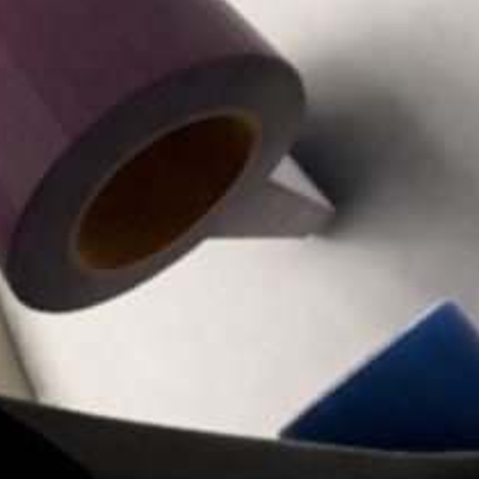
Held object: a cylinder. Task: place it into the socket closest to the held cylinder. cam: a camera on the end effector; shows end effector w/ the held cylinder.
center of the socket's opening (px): (168, 198)
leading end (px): (358, 363)
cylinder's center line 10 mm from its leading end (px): (406, 422)
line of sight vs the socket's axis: 64.6°
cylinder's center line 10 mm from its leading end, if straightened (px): (406, 422)
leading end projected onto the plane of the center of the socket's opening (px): (197, 166)

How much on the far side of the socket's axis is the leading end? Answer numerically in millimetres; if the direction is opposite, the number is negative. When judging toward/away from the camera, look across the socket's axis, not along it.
-2.0

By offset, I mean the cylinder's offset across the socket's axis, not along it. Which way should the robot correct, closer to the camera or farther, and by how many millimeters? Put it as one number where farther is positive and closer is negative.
+2.0 mm

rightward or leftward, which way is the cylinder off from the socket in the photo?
rightward

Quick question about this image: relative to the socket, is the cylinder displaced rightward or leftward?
It's displaced rightward.

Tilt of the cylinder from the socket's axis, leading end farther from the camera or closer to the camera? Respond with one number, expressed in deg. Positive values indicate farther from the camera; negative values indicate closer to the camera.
-0.8
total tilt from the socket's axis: 0.8°
